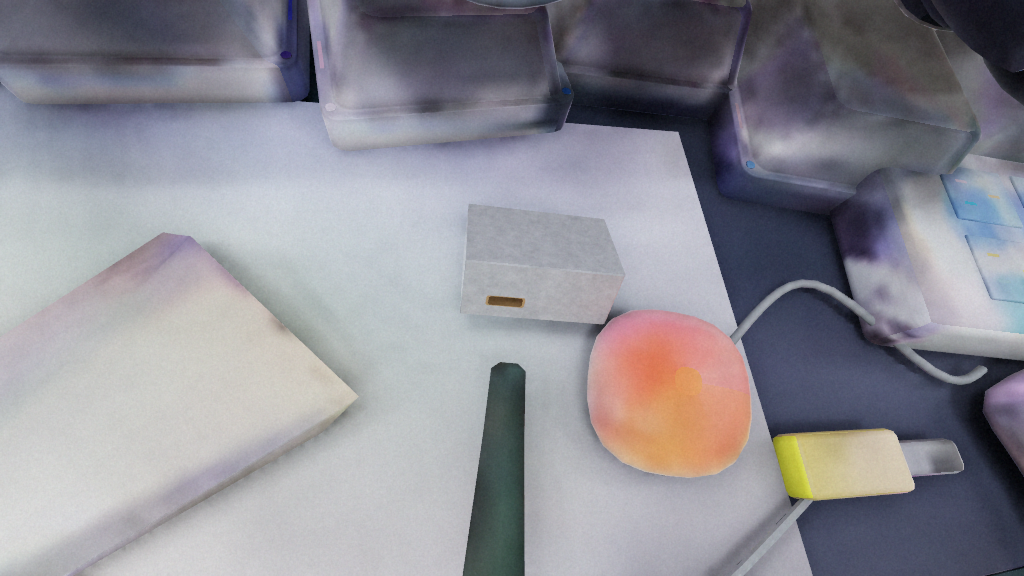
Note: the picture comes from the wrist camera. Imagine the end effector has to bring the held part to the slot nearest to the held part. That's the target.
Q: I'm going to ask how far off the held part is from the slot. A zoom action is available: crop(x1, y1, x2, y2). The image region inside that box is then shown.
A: crop(340, 280, 590, 530)
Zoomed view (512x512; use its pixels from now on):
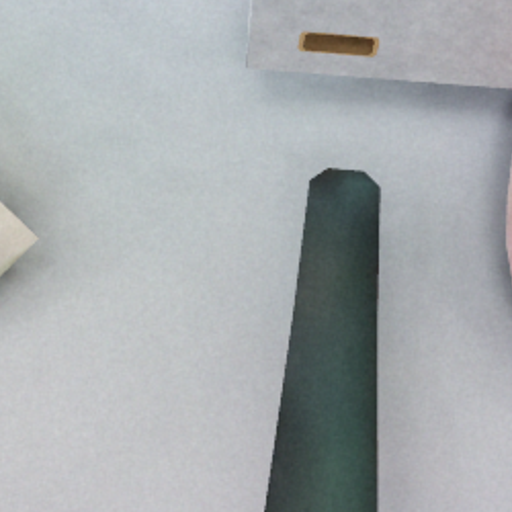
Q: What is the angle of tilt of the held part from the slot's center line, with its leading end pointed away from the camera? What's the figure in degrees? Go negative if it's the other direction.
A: 11
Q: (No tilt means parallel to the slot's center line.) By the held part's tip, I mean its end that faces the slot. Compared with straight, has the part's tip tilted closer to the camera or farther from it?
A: Farther from the camera.
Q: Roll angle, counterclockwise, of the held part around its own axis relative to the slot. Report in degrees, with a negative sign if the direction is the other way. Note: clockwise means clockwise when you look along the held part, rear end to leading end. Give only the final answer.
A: 4
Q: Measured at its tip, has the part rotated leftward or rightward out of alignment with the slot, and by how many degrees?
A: Rightward, 5°
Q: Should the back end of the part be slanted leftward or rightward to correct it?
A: It should be slanted rightward.
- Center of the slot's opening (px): (338, 44)
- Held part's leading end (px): (345, 174)
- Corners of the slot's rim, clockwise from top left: (305, 32), (375, 38), (371, 55), (302, 50)
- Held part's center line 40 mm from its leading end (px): (327, 431)
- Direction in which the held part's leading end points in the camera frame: [0.04, -0.51, 0.86]
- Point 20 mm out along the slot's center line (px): (343, 136)
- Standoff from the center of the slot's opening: 27.4 mm
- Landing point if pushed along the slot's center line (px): (338, 43)
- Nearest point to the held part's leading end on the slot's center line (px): (345, 176)
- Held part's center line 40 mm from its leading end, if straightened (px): (360, 468)
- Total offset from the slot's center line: 0.3 mm
